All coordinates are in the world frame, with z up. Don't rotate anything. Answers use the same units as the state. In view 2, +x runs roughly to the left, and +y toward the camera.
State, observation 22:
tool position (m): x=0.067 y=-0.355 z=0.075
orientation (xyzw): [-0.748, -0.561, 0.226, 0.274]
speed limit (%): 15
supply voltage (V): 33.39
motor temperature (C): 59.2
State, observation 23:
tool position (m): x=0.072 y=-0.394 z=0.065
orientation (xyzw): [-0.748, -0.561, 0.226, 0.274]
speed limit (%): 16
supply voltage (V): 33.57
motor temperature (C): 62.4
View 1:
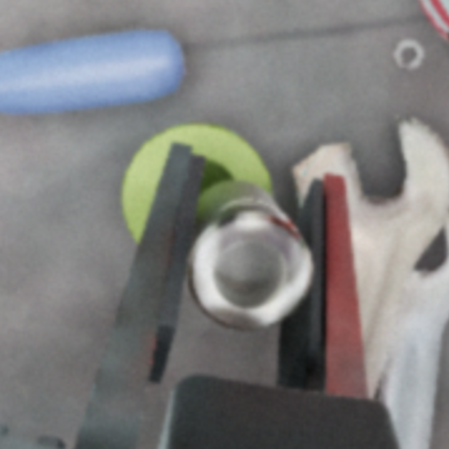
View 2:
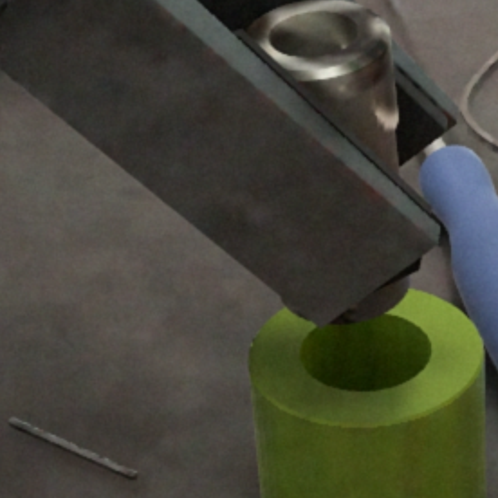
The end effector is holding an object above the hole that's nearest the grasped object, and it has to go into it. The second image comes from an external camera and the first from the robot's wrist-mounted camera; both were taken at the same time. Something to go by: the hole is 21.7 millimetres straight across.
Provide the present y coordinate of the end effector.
-0.394
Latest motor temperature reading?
62.4 C
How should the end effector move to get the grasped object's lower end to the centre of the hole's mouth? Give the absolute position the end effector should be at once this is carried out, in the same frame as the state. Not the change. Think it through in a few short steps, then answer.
Now at x=0.072 y=-0.394 z=0.065
Move by x=-0.004 y=-0.009 z=-0.020
x: 0.072 - 0.004 = 0.068
y: -0.394 - 0.009 = -0.403
z: 0.065 - 0.020 = 0.045
Answer: x=0.068 y=-0.403 z=0.045
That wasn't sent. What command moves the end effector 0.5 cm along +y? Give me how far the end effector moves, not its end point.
x=0.000 y=0.005 z=0.000
